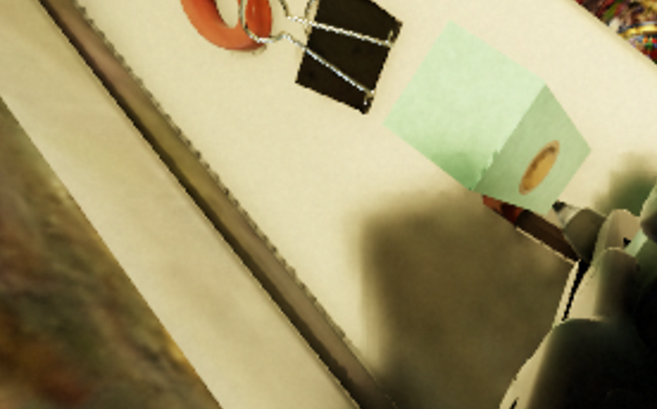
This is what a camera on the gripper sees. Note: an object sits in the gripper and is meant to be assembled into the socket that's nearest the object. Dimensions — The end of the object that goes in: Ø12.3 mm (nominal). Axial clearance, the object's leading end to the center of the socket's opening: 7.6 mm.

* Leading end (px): [555, 203]
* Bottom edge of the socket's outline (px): [524, 189]
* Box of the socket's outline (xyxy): [523, 146, 555, 190]
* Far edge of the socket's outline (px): [546, 173]
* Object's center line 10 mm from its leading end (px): [581, 226]
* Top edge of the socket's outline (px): [554, 146]
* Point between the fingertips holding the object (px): [630, 261]
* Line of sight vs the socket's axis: 71°
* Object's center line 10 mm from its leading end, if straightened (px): [585, 225]
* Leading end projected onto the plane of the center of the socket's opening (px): [532, 187]
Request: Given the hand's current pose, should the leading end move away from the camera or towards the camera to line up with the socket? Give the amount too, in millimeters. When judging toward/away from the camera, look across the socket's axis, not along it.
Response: Towards, 4.3 mm
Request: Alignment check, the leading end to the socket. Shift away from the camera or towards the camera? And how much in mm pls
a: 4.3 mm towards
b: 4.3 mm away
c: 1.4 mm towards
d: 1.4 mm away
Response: a
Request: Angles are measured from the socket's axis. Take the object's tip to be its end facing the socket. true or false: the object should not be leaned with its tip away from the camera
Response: true
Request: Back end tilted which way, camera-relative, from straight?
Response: Toward the camera.
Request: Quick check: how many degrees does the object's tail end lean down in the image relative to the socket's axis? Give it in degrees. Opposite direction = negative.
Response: 4
